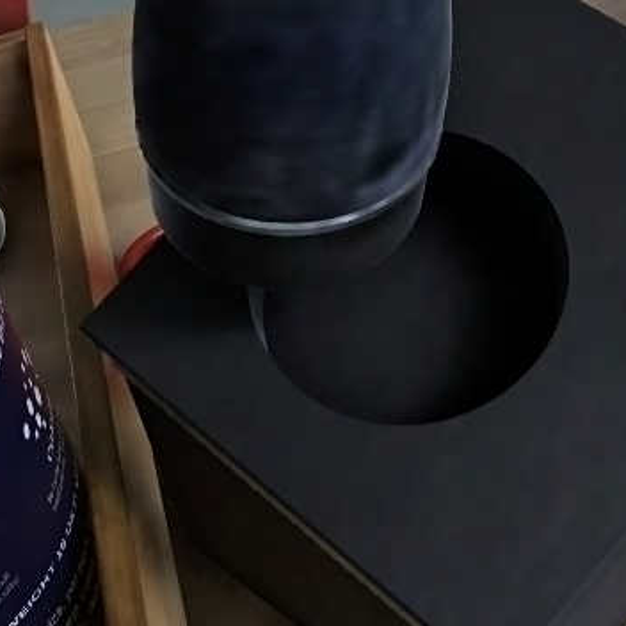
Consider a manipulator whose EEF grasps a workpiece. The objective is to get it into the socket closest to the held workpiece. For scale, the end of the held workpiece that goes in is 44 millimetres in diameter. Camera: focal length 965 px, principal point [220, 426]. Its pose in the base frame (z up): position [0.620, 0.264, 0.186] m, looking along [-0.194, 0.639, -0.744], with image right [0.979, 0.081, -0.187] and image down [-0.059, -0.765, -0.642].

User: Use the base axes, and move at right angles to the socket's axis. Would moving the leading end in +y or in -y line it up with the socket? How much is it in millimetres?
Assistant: -y, 11.5 mm
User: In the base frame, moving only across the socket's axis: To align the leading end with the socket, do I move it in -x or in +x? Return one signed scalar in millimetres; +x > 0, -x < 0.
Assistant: 17.1
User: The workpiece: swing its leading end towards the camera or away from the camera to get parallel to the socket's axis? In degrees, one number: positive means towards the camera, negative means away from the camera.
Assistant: -15
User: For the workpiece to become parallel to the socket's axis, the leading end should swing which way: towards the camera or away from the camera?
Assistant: away
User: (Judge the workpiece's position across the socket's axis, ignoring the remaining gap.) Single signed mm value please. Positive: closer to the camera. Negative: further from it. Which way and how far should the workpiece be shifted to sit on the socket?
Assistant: 14.7
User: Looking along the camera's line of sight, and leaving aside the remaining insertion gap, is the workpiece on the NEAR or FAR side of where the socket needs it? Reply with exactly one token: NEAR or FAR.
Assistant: FAR
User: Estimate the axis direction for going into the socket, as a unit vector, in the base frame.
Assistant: [0.00, 0.43, -0.90]
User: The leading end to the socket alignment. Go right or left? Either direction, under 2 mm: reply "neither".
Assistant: right
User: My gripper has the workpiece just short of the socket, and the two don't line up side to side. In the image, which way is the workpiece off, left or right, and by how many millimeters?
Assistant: Left, 15.3 mm
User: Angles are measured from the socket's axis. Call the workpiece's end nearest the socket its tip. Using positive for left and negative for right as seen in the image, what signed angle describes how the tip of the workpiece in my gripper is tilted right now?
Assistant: 12°
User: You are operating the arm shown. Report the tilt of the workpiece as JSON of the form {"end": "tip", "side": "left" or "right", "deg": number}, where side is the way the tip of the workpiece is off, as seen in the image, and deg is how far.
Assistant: {"end": "tip", "side": "left", "deg": 12}
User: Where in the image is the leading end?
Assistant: [284, 186]
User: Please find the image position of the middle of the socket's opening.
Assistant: [401, 270]
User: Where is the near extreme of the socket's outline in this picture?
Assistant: [432, 422]
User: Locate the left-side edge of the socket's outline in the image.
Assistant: [245, 302]
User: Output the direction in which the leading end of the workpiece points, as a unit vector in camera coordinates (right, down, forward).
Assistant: [0.03, 0.52, 0.85]
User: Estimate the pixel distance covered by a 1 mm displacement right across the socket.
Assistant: 6.6
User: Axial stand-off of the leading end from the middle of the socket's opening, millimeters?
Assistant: 7.4 mm
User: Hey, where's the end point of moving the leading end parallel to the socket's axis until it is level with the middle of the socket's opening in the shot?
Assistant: [290, 208]
